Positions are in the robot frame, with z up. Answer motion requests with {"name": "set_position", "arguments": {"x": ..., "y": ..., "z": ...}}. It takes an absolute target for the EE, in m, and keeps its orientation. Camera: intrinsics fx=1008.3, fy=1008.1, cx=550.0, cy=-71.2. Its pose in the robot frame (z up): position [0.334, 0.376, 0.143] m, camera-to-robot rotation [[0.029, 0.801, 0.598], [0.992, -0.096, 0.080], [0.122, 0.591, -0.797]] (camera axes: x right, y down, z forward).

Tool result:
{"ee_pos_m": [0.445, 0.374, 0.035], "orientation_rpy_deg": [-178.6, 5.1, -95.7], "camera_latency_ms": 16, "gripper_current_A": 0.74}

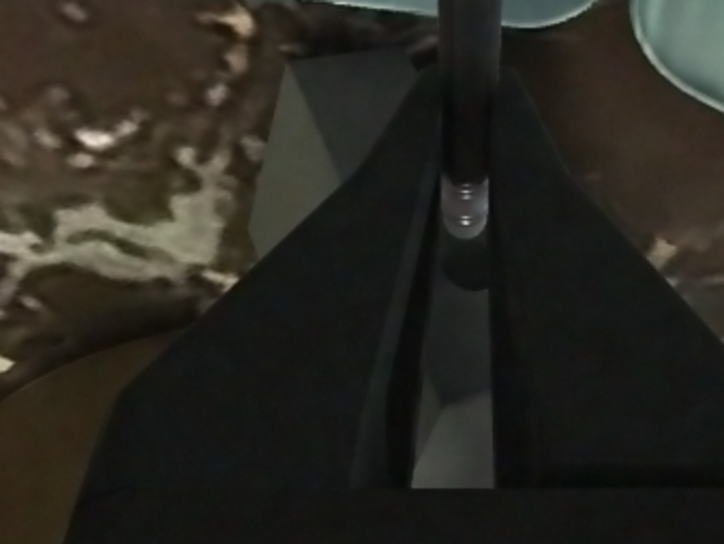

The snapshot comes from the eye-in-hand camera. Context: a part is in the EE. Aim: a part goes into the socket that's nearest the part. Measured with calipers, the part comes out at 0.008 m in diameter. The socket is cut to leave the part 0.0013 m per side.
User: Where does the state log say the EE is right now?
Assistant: [0.445, 0.374, 0.035]

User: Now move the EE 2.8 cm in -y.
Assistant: {"name": "set_position", "arguments": {"x": 0.445, "y": 0.346, "z": 0.035}}
